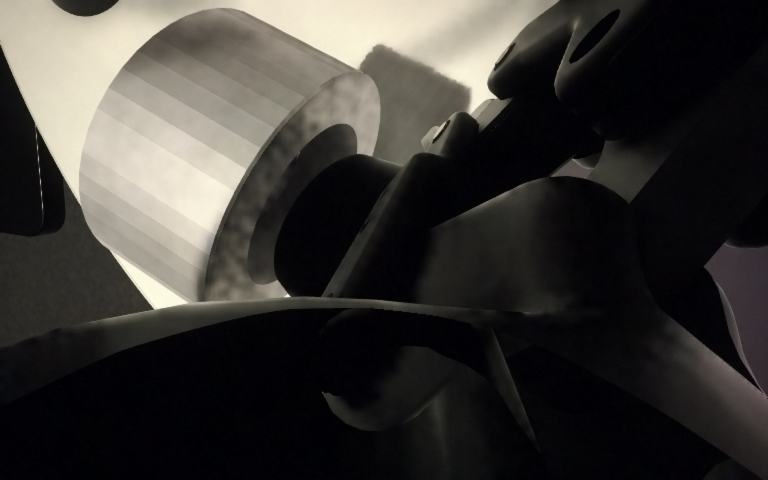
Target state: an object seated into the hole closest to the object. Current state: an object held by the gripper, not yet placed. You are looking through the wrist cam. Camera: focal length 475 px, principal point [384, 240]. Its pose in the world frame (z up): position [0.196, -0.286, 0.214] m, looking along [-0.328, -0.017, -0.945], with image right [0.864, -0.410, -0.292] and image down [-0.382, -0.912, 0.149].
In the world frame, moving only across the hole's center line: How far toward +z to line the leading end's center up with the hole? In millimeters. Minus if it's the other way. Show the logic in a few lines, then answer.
Move toward the bottom of the picture ≈ -0.8 mm, along [-0.76, -0.57, 0.30]
Move away from the viewer ≈ 3.4 mm, along [-0.24, -0.18, -0.95]
z: -0.8 × 0.3 + 3.4 × -0.95 = -3.5 mm
So: -3.5

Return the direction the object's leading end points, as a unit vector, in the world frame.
[-0.60, 0.78, -0.19]

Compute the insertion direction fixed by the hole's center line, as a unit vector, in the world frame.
[-0.60, 0.80, 0.00]

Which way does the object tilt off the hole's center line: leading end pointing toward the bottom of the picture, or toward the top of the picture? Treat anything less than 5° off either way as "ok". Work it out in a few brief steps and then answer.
Leading end at [329, 222]
10 mm back along its center line: [353, 239]
If it were straight, that would be at [356, 238]
The difference has a component of 1.6 px toward the bottom of the picture
At about 3.32 px/mm, that's 1.6 / 3.32 = 0.5 mm
Its back end leans asin(0.5 / 10) = 3° that way, so its leading end points toward the top of the picture
So: ok

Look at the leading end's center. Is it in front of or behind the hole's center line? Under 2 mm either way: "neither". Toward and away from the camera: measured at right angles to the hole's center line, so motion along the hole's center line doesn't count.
in front

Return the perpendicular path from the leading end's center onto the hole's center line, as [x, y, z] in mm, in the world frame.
[-0.2, -0.2, -3.5]

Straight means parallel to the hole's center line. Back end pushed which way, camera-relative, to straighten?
Away from the camera.

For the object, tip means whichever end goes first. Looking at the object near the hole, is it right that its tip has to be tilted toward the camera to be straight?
Yes
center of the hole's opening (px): [307, 206]
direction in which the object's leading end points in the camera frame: [-0.78, -0.51, 0.36]
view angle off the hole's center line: 70°
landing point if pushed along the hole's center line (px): [303, 207]
